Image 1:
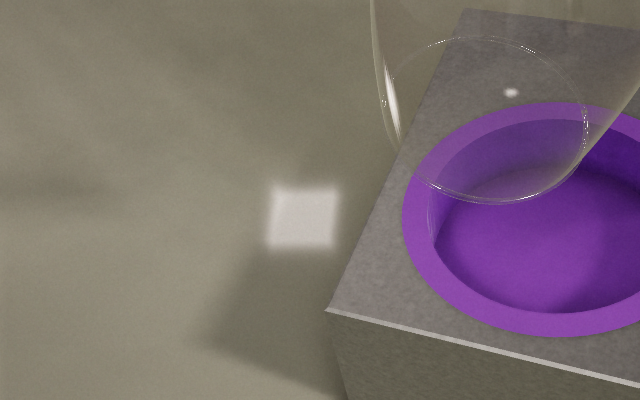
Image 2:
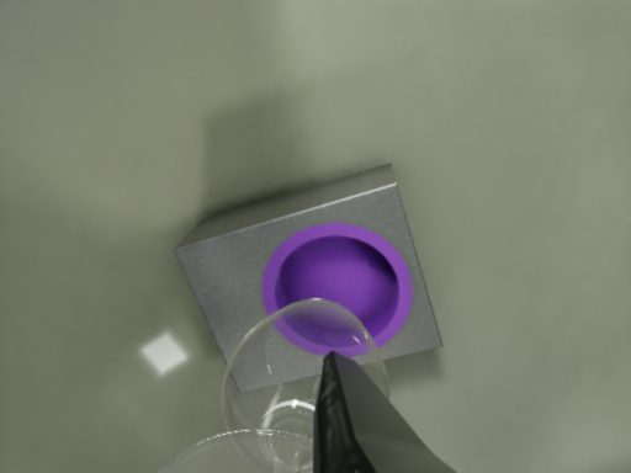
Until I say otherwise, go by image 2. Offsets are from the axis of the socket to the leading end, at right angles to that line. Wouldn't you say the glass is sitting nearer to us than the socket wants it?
No
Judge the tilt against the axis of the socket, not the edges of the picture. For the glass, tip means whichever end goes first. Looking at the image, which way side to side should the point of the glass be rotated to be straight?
Left
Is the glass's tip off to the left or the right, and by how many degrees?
The right, 2°
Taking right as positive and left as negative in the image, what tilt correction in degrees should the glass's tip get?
-2°
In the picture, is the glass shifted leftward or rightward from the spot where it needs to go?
It's shifted leftward.
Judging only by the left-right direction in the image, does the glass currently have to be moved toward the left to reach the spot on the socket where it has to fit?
No
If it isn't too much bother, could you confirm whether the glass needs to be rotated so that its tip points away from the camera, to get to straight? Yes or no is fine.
No
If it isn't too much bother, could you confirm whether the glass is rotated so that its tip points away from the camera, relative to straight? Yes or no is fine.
Yes
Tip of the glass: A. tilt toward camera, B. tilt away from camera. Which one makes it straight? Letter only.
A
